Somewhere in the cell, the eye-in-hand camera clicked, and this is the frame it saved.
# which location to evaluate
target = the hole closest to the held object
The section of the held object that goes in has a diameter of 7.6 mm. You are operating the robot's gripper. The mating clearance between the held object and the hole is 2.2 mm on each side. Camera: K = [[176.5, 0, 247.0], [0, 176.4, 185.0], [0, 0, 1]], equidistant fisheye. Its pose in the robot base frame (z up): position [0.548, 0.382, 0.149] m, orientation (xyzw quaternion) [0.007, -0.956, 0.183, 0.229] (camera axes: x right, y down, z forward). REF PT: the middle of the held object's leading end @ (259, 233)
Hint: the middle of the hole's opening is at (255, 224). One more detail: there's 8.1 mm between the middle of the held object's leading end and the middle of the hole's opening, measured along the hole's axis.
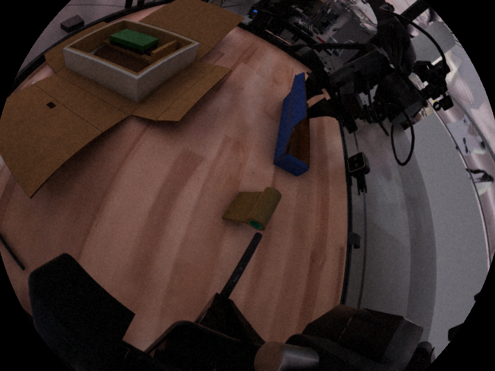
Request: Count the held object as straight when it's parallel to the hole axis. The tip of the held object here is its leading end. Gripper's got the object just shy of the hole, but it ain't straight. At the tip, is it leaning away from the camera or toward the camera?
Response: Toward

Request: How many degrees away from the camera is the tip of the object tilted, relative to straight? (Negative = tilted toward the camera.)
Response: -4°

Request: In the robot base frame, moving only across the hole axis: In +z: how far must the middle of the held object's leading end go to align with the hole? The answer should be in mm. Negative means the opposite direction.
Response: -8.8

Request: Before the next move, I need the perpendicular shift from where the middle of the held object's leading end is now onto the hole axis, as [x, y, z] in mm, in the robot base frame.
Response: [3.5, -2.6, -8.8]

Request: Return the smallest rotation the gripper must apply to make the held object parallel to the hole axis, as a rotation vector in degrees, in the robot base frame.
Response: [3, -2, -2]

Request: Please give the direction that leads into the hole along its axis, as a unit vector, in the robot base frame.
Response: [-0.59, -0.80, 0.00]

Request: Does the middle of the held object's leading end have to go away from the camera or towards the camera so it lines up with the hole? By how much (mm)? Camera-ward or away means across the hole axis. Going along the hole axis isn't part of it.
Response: Hard to tell from this view: probably between 2.0 mm towards and 9.0 mm away. A closer look or another angle would help.

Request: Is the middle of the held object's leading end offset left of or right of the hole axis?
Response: Right
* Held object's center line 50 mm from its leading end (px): (231, 283)
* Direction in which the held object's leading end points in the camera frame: [0.47, -0.74, 0.48]
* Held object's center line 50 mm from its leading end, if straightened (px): (231, 282)
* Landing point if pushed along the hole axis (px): (263, 225)
